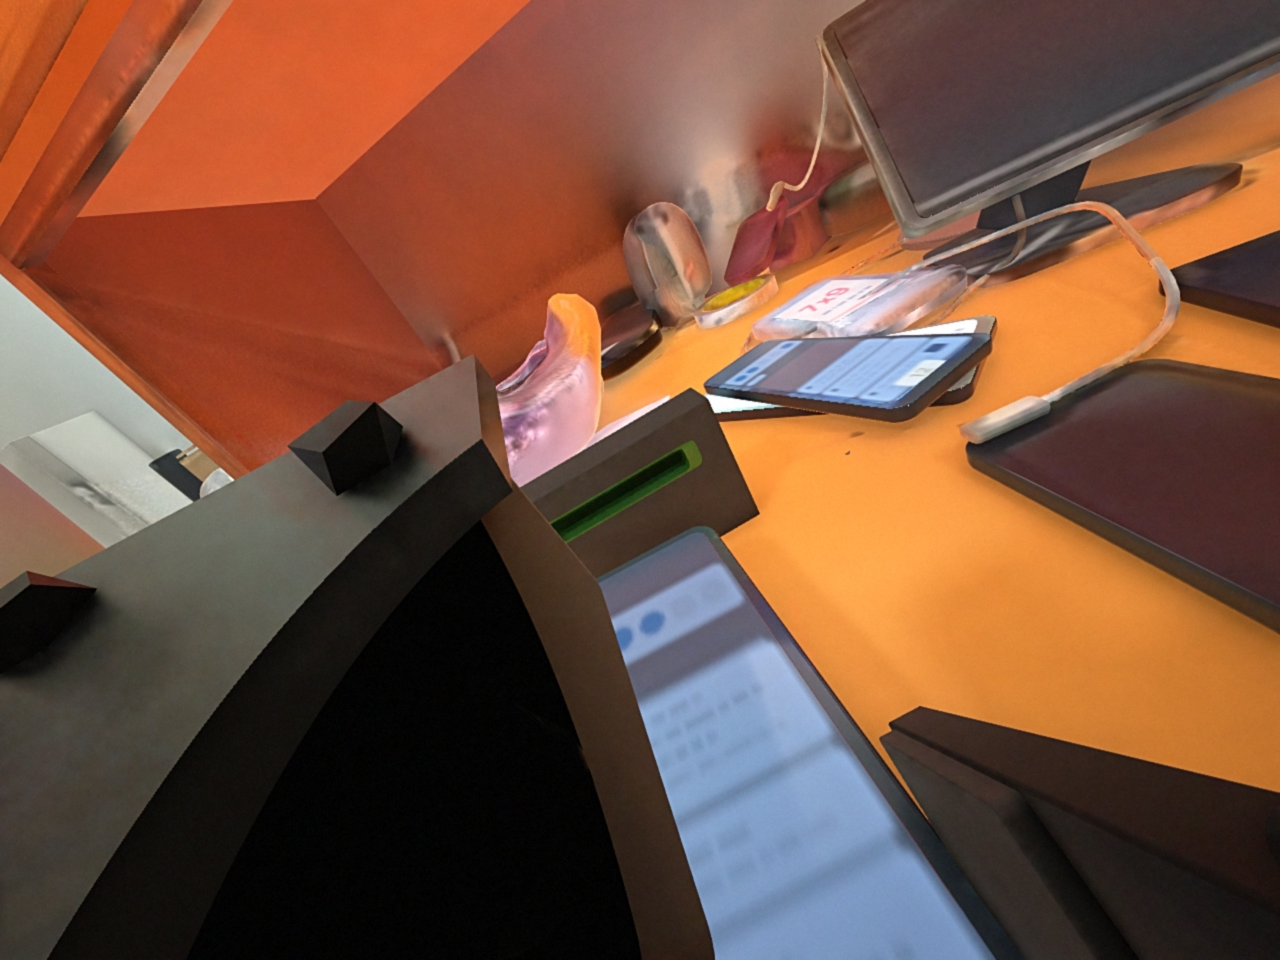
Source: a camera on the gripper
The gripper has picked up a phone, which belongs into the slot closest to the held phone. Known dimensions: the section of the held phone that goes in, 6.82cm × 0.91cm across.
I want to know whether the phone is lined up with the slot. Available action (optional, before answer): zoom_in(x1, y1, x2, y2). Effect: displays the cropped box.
zoom_in(270, 270, 960, 960)
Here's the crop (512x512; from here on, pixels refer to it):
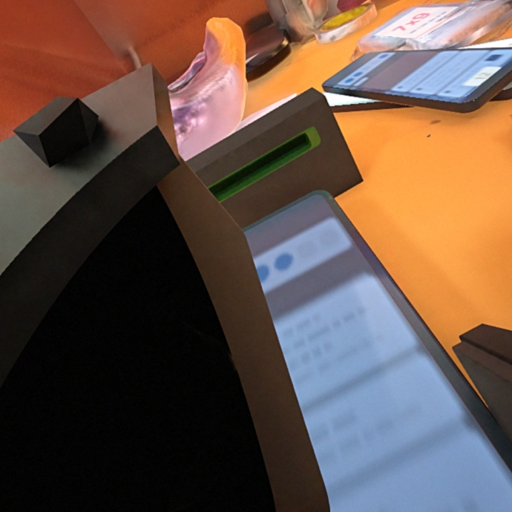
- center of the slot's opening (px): [257, 169]
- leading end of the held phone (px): [269, 220]
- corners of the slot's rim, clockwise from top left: [200, 193], [305, 131], [313, 146], [210, 206]
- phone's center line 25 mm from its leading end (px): [280, 252]
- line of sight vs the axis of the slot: 28.0°
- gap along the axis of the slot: 28.6 mm
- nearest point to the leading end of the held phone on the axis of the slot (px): [267, 194]
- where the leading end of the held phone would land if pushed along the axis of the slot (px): [259, 193]

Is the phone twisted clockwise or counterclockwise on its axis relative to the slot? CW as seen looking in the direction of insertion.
clockwise

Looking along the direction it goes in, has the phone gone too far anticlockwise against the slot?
No

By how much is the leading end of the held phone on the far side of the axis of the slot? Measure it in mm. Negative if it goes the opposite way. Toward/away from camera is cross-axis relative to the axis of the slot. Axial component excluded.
15.6
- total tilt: 0.5°
